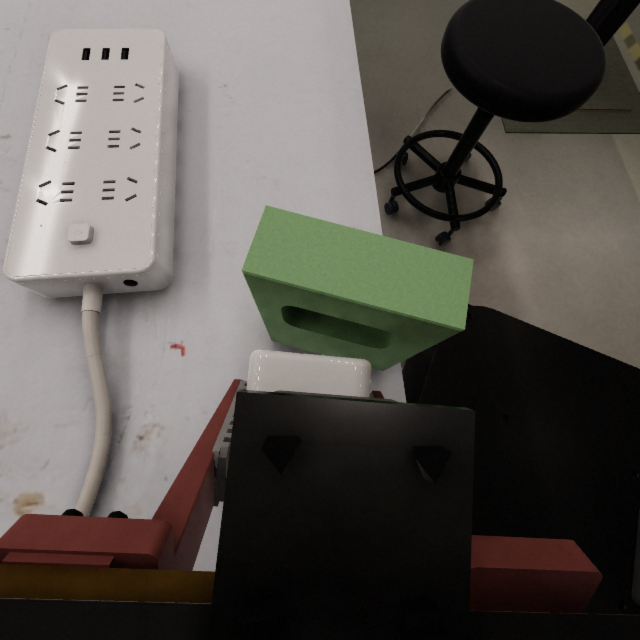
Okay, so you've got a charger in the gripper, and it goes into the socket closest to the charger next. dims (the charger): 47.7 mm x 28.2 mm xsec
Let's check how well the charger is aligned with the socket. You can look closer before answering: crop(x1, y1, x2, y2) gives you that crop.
crop(210, 160, 500, 450)
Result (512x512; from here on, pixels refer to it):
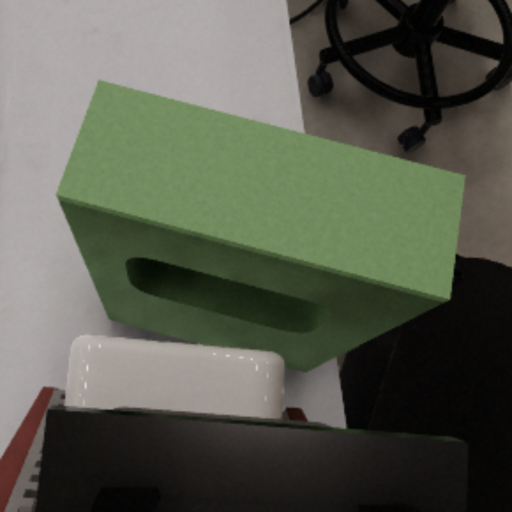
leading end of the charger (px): (180, 343)
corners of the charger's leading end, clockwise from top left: (66, 333), (92, 334), (272, 351), (289, 353)
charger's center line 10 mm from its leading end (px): (176, 386)
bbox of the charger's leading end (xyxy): [66, 333, 289, 353]
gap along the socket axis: 16 mm
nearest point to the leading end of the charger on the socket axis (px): (209, 357)
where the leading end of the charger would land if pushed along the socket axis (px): (197, 281)
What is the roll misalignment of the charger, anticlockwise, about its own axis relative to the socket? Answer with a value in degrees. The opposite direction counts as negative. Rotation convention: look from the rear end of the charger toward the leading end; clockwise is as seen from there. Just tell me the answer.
2
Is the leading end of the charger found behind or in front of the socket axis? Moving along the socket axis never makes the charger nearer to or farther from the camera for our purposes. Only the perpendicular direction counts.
in front
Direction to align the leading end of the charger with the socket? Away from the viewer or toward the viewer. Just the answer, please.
away
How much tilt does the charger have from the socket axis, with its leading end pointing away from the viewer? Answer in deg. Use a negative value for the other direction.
-11
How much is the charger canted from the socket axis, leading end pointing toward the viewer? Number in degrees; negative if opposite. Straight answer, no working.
11
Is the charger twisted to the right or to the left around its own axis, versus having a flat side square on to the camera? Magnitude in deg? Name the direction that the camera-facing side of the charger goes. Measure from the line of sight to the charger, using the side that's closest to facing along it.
left, 2°
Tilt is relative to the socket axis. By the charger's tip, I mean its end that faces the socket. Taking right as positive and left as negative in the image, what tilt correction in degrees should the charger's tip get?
10°
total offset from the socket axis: 11 mm
